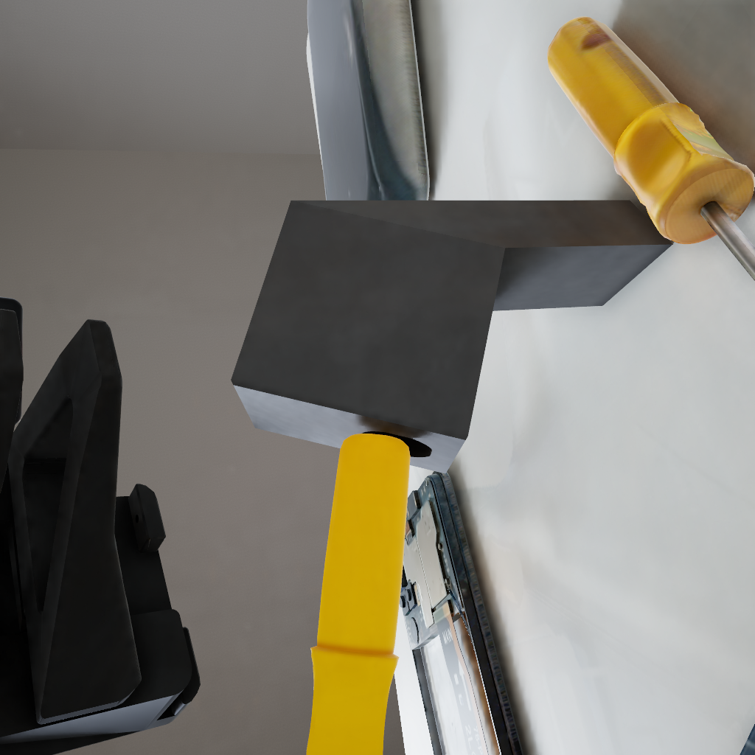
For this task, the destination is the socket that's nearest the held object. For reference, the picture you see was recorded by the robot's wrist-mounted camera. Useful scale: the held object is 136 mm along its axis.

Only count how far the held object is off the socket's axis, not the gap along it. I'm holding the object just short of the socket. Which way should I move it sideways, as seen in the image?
Right.
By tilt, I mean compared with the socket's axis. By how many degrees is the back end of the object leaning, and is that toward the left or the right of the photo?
8°, toward the right.
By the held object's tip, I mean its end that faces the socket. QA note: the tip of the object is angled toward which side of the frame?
Left
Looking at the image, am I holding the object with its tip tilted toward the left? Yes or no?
Yes
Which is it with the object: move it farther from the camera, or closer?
Move it farther from the camera, 7 mm.
